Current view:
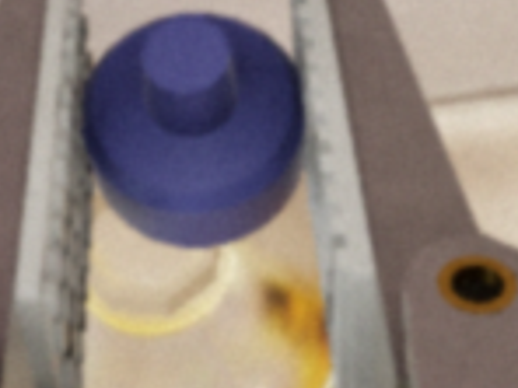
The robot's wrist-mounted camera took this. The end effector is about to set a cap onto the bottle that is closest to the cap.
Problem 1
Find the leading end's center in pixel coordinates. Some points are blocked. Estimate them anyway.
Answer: [198, 148]

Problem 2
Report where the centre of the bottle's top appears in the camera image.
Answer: [145, 228]

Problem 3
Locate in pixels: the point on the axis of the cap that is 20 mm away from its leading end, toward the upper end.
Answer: [186, 64]

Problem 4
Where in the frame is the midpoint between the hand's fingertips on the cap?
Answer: [191, 36]

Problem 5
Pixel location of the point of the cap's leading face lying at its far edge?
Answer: [176, 57]

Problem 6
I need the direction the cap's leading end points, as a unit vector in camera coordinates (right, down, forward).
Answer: [0.06, 0.47, 0.88]

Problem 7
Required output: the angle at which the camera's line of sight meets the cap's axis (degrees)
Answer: 26°

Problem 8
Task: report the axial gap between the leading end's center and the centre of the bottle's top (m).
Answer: 0.018 m

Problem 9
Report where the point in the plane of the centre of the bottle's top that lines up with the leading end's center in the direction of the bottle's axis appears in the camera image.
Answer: [207, 203]

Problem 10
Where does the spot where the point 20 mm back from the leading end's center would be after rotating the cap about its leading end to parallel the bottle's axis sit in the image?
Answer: [185, 69]

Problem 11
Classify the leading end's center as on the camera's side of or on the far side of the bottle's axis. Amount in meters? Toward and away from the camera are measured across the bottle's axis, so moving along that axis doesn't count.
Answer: Far side, 0.001 m

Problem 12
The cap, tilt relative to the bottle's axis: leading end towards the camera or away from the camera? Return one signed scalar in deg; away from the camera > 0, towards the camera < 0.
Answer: -2

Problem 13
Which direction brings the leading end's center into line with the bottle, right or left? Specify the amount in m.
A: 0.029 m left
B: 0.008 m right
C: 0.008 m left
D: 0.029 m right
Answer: C

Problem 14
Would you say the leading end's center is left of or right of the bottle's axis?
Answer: Right
